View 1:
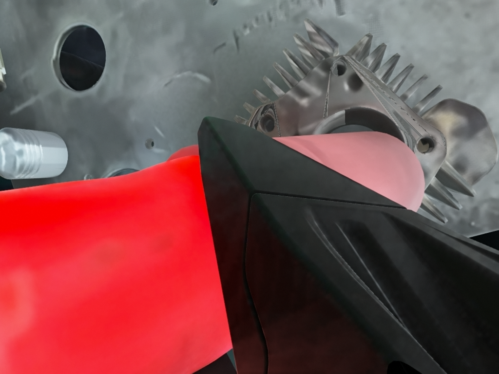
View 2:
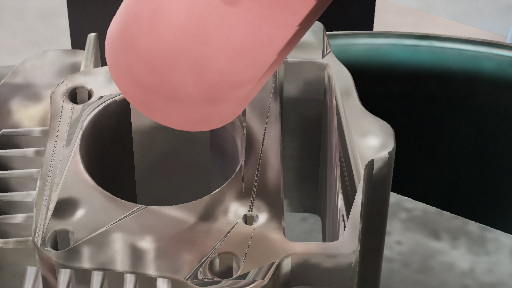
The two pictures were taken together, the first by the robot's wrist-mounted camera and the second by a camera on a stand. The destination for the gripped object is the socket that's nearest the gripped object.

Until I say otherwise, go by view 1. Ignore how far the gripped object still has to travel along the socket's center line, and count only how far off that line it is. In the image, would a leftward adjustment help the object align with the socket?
Yes

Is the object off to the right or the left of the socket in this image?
The right

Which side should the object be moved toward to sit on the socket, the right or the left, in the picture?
left

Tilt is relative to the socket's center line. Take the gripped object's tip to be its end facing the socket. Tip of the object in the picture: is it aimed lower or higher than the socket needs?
higher

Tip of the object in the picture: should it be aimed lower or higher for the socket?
lower

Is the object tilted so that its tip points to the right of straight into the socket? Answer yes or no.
yes

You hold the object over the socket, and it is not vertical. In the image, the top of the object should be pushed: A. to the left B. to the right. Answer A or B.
B

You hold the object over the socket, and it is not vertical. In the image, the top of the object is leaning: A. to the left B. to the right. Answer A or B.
A

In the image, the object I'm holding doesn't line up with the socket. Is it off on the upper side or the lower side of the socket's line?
lower

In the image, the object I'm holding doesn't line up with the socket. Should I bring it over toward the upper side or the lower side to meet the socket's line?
upper
